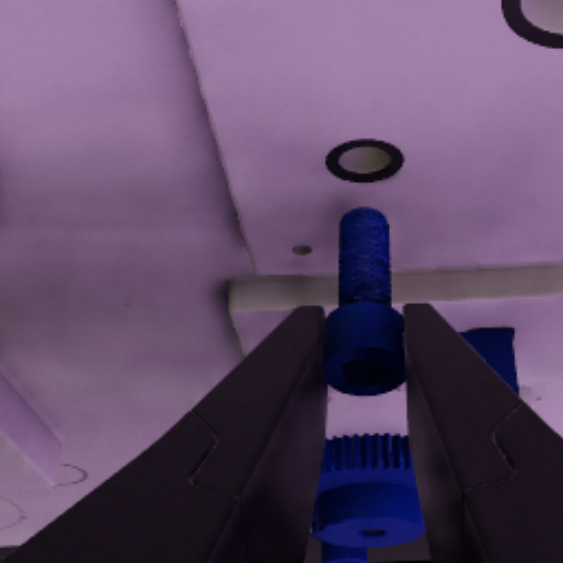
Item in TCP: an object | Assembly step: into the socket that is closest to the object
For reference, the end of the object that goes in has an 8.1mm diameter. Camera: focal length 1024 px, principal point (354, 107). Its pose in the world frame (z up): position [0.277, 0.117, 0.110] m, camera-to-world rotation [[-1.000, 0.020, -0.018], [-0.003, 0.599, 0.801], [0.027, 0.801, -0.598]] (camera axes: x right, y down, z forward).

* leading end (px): (364, 224)
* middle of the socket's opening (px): (364, 161)
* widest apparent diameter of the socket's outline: 53 px
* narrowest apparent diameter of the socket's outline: 29 px
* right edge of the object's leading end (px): (389, 223)
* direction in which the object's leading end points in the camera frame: [0.00, -0.66, 0.75]
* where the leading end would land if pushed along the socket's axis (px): (362, 173)
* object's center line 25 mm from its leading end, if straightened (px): (370, 370)

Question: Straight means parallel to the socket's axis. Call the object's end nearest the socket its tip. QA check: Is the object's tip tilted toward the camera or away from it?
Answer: The tip is tilted 12° away from the camera.

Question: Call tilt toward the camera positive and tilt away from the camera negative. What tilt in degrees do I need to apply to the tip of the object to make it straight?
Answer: +12°

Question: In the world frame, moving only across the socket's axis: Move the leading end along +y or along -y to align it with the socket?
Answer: -y

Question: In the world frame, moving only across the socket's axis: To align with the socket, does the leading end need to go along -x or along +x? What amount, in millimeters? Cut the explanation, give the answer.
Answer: -x, 0.3 mm

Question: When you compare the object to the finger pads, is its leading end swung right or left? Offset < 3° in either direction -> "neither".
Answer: neither

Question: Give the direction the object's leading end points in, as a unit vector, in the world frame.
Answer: [-0.03, 0.20, -0.98]

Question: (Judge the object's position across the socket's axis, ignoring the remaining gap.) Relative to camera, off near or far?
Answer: Far

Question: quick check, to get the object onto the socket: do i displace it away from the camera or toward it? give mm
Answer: toward the camera, 3.5 mm

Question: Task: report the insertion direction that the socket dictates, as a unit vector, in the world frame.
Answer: [0.00, 0.00, -1.00]

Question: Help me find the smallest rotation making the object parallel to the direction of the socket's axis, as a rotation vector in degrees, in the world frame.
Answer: [-12, -2, 0]
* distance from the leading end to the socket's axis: 3.5 mm
